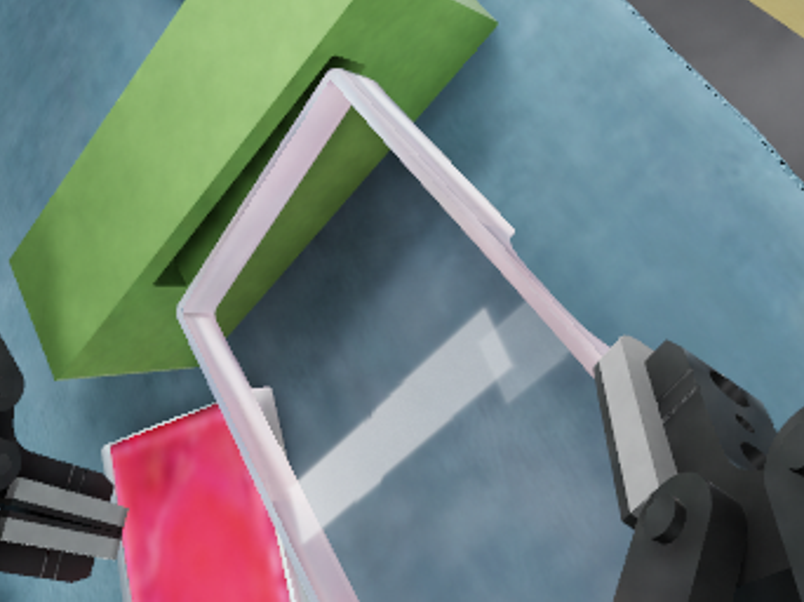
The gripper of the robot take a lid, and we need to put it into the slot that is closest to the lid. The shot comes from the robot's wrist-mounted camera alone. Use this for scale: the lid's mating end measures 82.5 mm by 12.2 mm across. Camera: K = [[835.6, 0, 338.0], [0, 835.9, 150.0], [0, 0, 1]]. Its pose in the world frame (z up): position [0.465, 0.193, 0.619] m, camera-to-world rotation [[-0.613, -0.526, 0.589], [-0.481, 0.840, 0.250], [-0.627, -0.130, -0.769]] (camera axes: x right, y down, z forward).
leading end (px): [264, 197]
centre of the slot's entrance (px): [253, 181]
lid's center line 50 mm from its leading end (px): [358, 340]
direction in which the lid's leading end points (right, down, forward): [-0.47, -0.59, 0.66]
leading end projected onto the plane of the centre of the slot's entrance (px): [255, 183]

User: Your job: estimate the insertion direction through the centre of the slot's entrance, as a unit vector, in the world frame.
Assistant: [0.98, -0.21, 0.00]

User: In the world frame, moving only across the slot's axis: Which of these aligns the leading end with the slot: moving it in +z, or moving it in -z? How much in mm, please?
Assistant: +z, 1 mm

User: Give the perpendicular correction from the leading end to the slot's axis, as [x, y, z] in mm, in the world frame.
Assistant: [-0.2, -0.8, 1.3]

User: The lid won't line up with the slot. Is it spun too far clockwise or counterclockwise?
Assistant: It's spun 1.8° too far counterclockwise.

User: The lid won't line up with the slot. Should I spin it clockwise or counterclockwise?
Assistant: Spin it 1.8° clockwise.

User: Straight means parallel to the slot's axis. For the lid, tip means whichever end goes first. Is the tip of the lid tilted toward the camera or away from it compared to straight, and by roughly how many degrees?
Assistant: Away from the camera, 9.7°

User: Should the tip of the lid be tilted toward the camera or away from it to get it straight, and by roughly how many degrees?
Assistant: Toward the camera, 9.7°

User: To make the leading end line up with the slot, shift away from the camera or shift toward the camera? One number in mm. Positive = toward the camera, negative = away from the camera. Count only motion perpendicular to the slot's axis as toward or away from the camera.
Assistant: 2
